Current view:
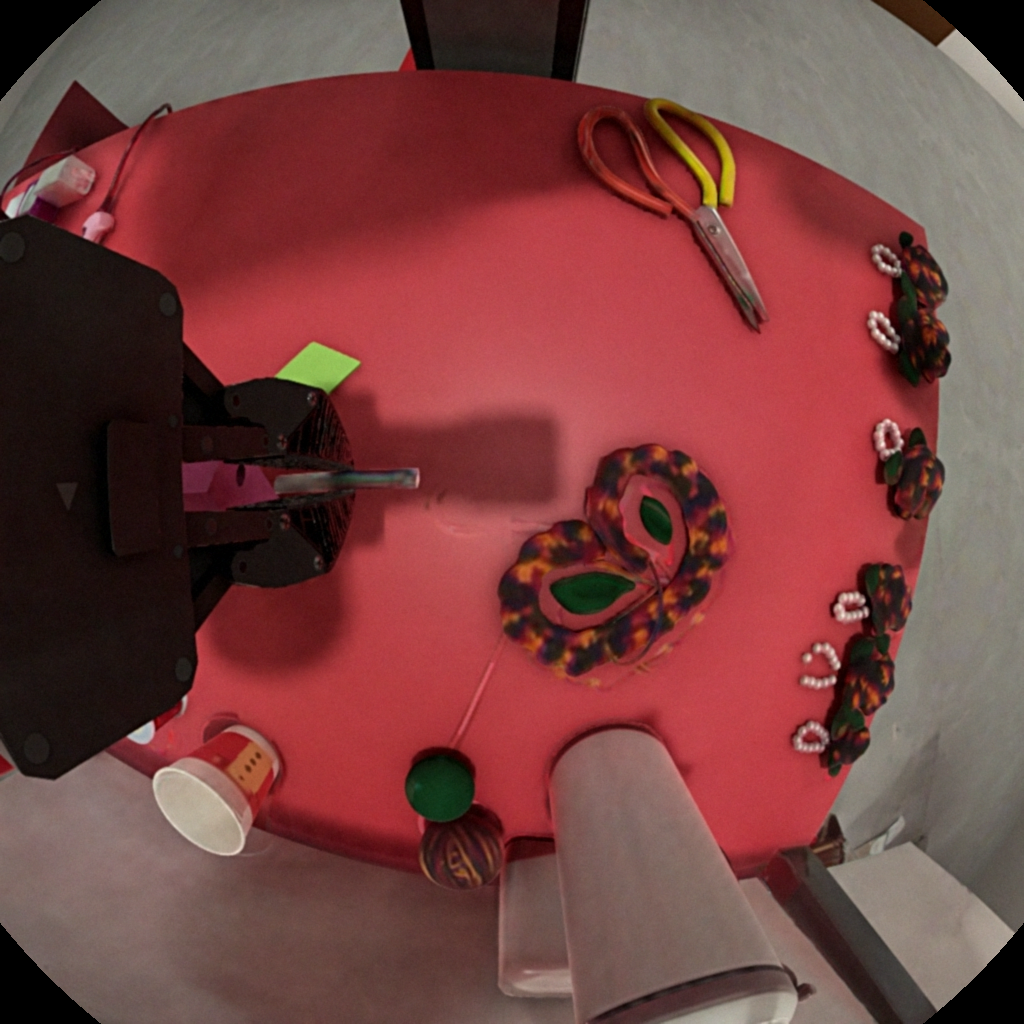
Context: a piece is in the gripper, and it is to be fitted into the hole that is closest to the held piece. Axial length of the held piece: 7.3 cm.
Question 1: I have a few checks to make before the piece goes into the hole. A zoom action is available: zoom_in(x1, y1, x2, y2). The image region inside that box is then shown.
zoom_in(210, 410, 360, 560)
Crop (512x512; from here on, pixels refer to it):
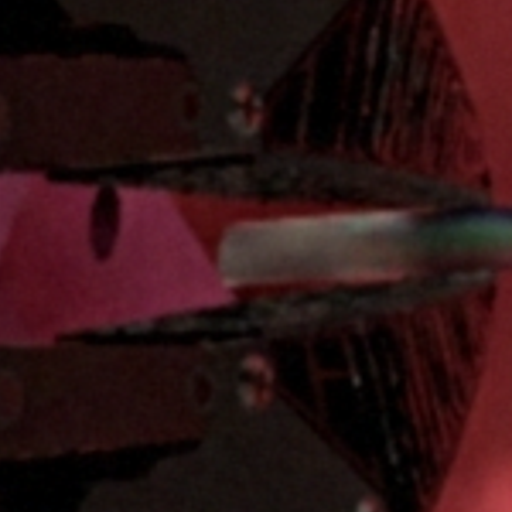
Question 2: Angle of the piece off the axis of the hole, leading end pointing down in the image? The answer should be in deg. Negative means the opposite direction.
1
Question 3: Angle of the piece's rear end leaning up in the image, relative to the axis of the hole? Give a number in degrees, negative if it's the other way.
1
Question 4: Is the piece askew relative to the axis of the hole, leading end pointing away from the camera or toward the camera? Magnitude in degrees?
away, 6°
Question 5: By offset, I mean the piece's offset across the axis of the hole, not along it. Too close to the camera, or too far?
Too close.
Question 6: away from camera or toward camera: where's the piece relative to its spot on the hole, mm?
toward camera, 1.7 mm
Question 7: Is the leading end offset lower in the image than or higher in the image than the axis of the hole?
lower
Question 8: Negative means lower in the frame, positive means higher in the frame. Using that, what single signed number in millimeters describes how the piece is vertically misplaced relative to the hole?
-5.4 mm
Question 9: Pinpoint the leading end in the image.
(230, 254)
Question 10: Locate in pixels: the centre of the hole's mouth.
(105, 221)
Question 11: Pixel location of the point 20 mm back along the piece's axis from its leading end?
(346, 248)
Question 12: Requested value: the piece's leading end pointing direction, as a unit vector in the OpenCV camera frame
[-0.99, 0.02, 0.10]
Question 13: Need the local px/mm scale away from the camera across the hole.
3.6
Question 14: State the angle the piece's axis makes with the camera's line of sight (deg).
55°
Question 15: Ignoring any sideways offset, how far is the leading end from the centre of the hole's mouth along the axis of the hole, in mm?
23.1 mm
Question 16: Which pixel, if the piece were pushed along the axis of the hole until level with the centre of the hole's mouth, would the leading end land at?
(99, 258)
